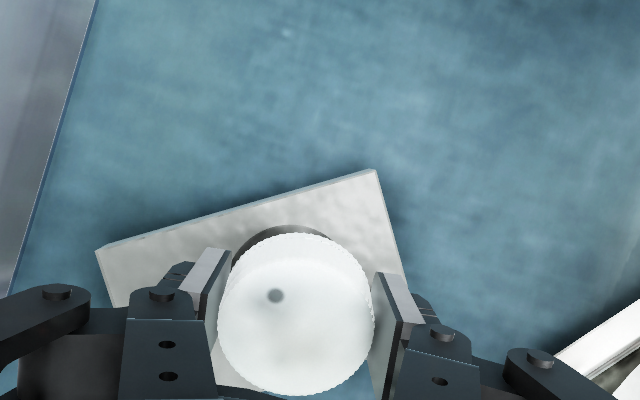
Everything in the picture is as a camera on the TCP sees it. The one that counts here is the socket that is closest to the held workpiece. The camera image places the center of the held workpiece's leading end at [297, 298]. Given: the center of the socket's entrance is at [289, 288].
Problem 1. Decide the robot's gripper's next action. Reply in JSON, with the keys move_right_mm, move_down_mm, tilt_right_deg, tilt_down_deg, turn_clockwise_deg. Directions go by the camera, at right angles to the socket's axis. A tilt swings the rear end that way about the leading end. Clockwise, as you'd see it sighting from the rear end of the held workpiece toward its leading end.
{"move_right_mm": -1.8, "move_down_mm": 2.7, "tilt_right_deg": 4, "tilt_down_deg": -14, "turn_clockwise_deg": 0}
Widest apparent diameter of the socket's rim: 129 px
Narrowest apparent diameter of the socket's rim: 125 px
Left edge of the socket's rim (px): [225, 289]
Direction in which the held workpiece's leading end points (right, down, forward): [-0.01, -0.32, 0.95]
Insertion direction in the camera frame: [-0.07, -0.08, 0.99]
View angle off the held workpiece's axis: 28 degrees
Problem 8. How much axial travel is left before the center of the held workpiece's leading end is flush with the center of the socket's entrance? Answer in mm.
Hard to tell from nearly end-on: about 18 to 38 mm. A look from the side would help.
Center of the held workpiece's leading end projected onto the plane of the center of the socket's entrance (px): [295, 279]
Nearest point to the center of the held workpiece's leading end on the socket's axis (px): [291, 307]
